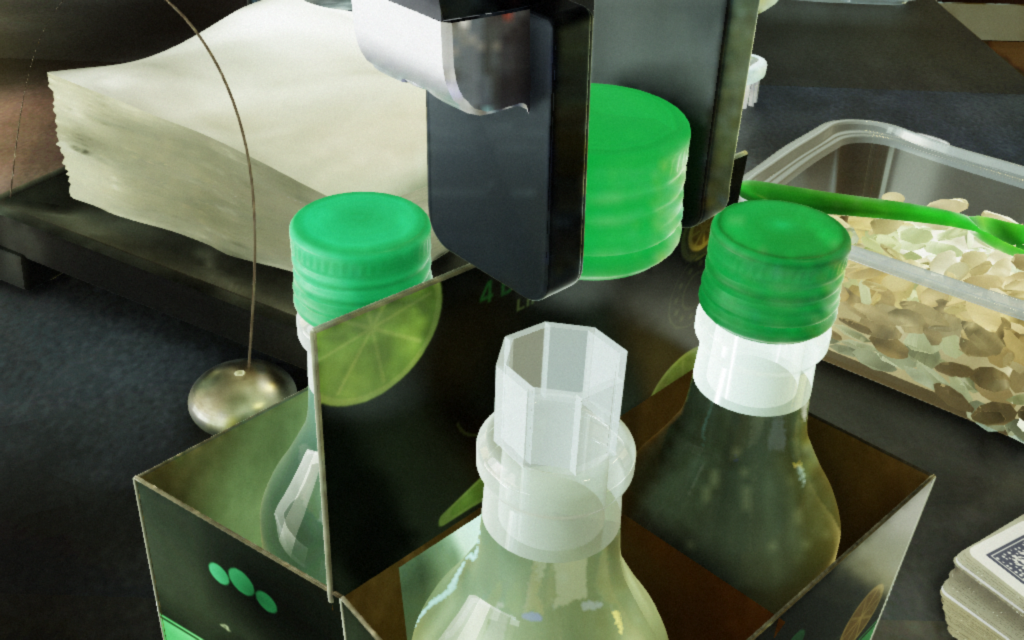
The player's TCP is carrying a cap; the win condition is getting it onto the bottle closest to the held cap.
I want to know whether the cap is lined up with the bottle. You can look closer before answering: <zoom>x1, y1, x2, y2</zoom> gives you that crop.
<zoom>300, 0, 840, 540</zoom>
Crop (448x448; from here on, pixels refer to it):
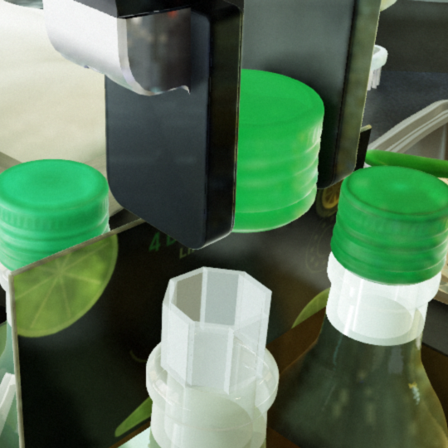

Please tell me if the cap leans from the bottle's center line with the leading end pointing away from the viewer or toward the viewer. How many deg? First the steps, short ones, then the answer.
If it were straight, the cap would be seen about 62° from end-on
It's seen about 61° from end-on
Its rear end leans 62 - 61 = 1° toward the viewer, so its leading end points away from the viewer
So: 1 degree away

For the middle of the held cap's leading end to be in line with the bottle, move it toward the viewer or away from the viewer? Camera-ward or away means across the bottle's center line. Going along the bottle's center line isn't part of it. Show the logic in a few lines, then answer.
Leading end at x=237, y=197, bottle at x=217, y=297
Gap along the axis ≈ 20.9 mm
Pushed straight on, it lands at x=228, y=300
Its miss has a component of 2.5 px toward the viewer
Scale that way ≈ 3.2 px/mm
Offset = 2.5 / 3.2 = 0.8 mm
So: Away

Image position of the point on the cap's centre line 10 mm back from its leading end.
x=240, y=142

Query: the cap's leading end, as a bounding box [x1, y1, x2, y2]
[161, 162, 313, 237]

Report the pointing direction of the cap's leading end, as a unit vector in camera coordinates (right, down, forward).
[-0.02, 0.83, 0.56]

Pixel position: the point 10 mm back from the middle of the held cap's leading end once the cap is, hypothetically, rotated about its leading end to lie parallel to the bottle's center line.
x=241, y=141

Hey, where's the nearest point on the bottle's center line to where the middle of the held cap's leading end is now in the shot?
x=225, y=194
